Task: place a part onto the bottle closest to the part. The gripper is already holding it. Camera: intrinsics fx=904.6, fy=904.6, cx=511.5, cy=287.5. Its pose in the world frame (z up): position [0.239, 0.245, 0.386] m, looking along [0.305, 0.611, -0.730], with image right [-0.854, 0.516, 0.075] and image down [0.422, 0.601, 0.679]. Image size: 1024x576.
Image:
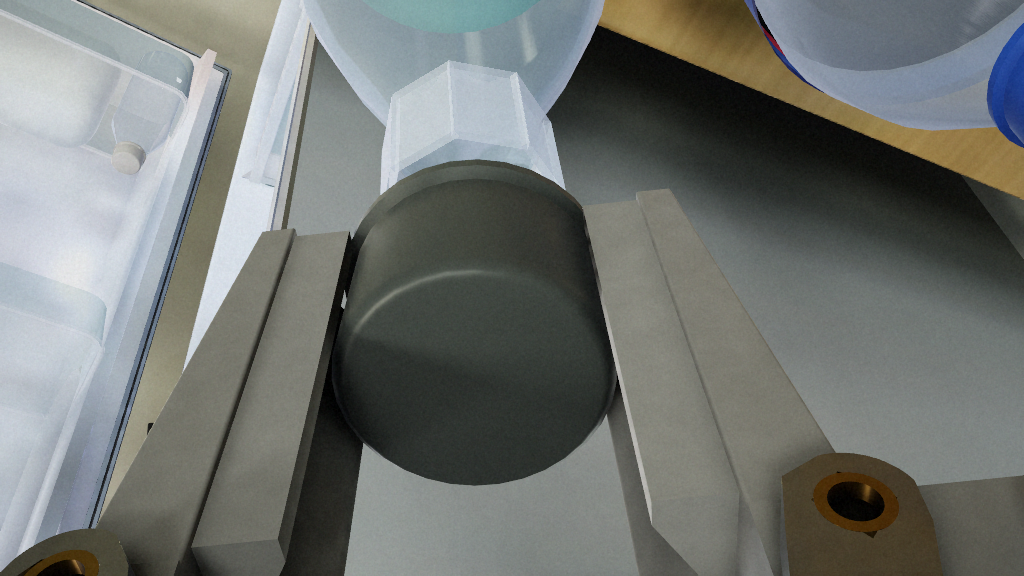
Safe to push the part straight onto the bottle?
Not yet. Swing the part's rear end 2.7° to the right and 12.0° further from the camera, pivoting on its leading end. Shift the part 4.2 mm further from the camera. Then guide it straight on.
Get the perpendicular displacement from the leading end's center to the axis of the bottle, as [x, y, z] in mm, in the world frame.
[2.0, 3.7, 0.0]
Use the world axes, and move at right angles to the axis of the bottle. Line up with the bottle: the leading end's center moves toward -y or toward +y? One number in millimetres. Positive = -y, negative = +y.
-3.7
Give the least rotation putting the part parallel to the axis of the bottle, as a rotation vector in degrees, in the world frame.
[-12, 4, 0]
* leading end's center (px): [477, 280]
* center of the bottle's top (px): [472, 209]
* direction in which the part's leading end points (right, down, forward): [-0.02, -0.51, 0.86]
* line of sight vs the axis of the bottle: 38.0°
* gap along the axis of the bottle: 22.1 mm
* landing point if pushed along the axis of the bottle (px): [470, 189]
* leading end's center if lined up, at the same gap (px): [479, 301]
